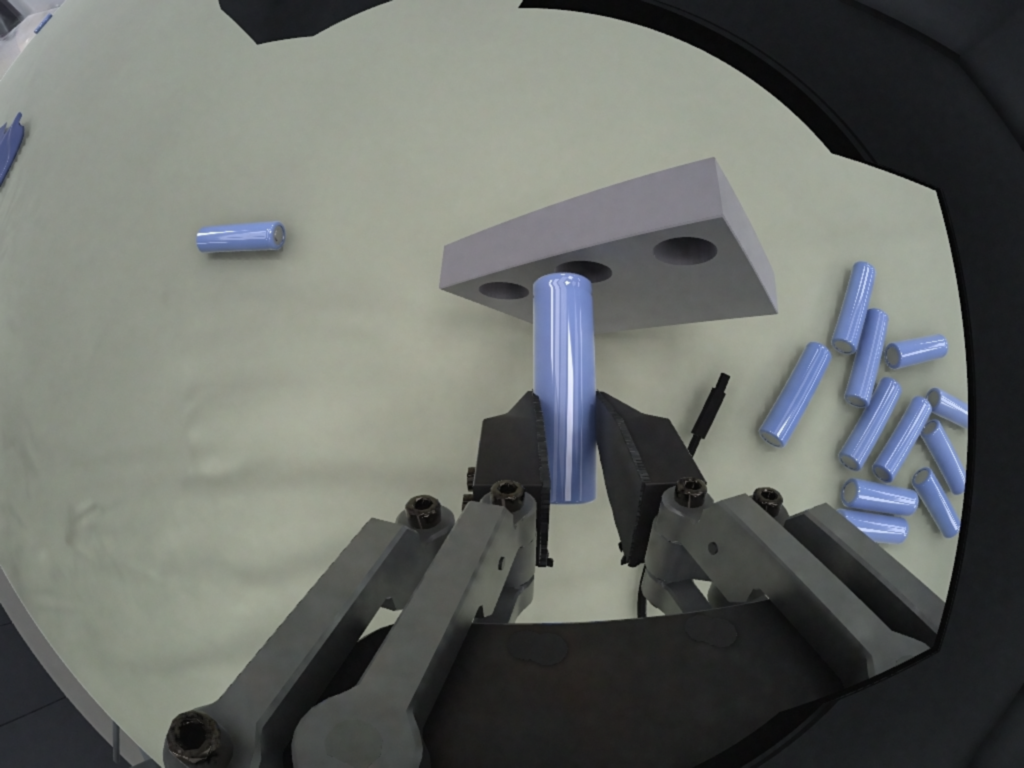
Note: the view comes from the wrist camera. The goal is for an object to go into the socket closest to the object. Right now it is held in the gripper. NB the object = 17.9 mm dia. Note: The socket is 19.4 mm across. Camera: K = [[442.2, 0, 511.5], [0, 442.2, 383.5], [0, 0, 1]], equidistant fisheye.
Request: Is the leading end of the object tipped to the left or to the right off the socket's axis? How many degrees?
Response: Left, 4°
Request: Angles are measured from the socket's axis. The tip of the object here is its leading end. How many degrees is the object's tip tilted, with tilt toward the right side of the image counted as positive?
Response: -4°
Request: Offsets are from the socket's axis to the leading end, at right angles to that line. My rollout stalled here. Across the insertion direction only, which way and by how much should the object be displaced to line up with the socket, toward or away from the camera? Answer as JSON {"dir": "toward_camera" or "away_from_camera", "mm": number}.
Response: {"dir": "away_from_camera", "mm": 10.2}
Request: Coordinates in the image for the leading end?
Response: (562, 282)
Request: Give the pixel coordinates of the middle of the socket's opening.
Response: (583, 272)
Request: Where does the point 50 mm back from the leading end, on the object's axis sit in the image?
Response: (565, 449)
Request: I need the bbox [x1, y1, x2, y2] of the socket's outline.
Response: [553, 260, 612, 283]
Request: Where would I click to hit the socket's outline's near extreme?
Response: (584, 260)
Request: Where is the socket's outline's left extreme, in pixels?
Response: (553, 271)
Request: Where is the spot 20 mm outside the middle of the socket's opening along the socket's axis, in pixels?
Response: (581, 330)
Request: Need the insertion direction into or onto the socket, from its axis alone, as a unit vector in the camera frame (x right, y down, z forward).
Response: [0.07, -0.99, 0.14]
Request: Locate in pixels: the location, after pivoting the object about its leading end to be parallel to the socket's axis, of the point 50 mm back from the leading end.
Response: (553, 448)
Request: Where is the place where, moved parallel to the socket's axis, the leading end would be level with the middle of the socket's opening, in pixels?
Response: (563, 259)
